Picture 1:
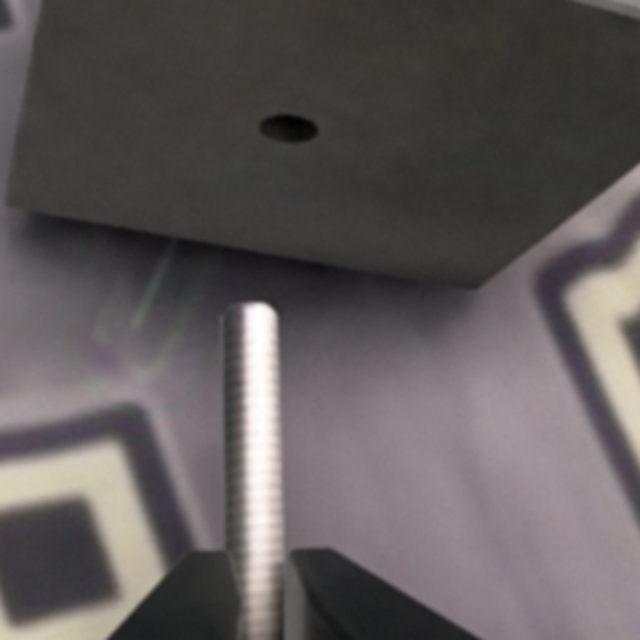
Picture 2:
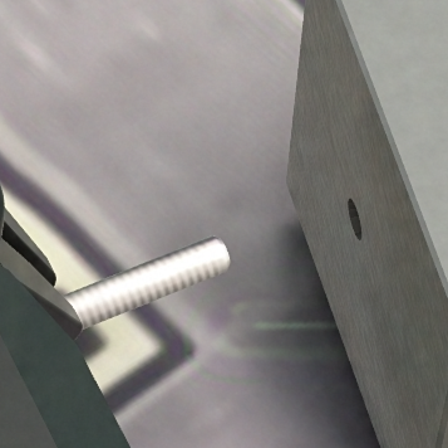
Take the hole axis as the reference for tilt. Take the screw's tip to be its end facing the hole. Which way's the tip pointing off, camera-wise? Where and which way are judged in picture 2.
Away from the camera.
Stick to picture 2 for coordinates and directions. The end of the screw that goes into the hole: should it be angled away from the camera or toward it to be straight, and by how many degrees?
Toward the camera, 2°
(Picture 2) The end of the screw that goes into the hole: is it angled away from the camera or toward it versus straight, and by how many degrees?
Away from the camera, 2°
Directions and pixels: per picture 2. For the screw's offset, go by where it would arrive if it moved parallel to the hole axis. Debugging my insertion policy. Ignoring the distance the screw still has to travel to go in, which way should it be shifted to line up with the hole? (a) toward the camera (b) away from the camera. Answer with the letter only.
a
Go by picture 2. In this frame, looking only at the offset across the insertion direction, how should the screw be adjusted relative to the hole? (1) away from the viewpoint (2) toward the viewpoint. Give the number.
2
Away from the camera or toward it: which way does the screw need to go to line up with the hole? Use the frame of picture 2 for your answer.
toward
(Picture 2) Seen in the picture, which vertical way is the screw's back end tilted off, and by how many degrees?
Down, 8°
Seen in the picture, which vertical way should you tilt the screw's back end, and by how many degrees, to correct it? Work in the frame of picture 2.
Up, 8°
